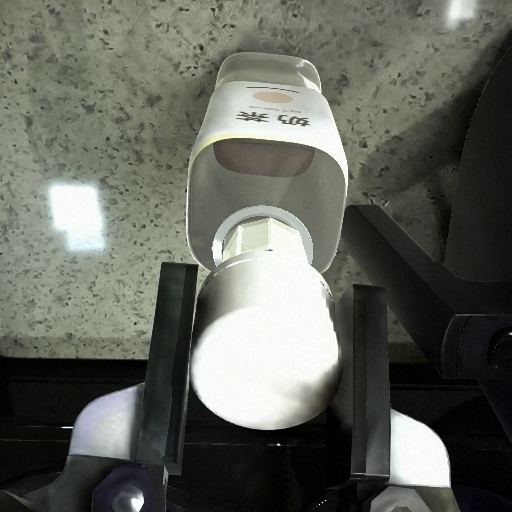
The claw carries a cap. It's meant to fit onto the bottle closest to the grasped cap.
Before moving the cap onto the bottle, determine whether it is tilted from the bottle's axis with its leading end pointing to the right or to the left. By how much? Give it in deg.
0 degrees
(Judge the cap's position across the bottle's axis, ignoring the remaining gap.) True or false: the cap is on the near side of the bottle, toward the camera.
True
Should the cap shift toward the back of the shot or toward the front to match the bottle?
Toward the back
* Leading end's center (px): (265, 309)
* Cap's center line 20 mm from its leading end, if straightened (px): (266, 365)
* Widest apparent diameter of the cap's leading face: 137 px
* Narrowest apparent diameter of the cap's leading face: 115 px
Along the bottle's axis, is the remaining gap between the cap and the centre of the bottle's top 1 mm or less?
No
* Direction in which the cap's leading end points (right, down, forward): [0.01, -0.48, 0.88]
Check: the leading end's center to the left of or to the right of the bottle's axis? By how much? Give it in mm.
Left, 0.2 mm
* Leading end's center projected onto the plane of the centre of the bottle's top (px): (264, 240)
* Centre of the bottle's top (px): (265, 285)
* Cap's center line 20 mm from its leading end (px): (265, 366)
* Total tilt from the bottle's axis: 1 degree
